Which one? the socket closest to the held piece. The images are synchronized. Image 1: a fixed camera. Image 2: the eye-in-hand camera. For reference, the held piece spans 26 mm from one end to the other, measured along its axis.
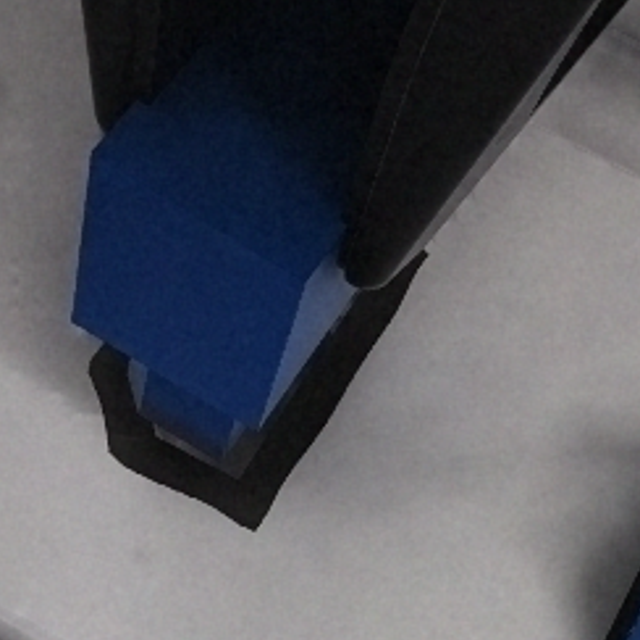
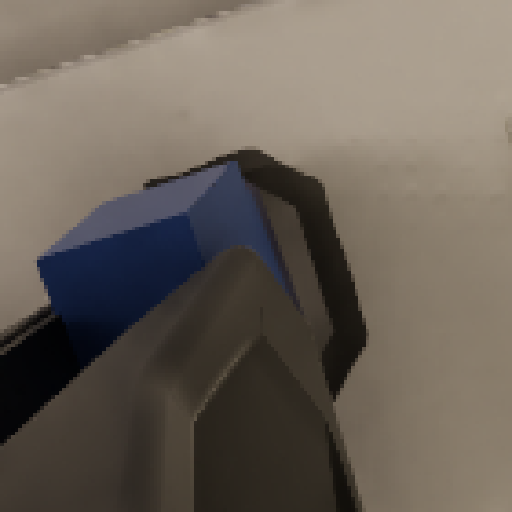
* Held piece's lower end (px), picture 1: (233, 338)
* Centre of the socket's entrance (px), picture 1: (246, 335)
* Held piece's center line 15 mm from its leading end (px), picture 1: (272, 207)
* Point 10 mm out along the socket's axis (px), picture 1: (233, 266)
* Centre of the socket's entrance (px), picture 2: (261, 284)
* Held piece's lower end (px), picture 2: (240, 266)
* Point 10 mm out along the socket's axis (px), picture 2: (246, 293)
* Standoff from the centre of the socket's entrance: 0.43 cm
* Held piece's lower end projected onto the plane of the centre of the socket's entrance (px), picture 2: (246, 263)
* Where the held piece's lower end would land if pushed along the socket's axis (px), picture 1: (239, 365)

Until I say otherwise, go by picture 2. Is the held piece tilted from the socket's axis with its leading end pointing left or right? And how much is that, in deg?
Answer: 5° right

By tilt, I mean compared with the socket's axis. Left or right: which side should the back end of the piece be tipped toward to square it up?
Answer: Right

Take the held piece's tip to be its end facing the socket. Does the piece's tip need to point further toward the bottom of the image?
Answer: Yes

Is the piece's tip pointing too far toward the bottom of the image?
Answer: No

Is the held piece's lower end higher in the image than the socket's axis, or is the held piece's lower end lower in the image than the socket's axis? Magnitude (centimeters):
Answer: 0.18 cm higher

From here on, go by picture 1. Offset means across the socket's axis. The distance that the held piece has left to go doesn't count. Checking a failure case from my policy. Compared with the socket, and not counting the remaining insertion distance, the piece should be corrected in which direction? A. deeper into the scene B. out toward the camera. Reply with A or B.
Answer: A
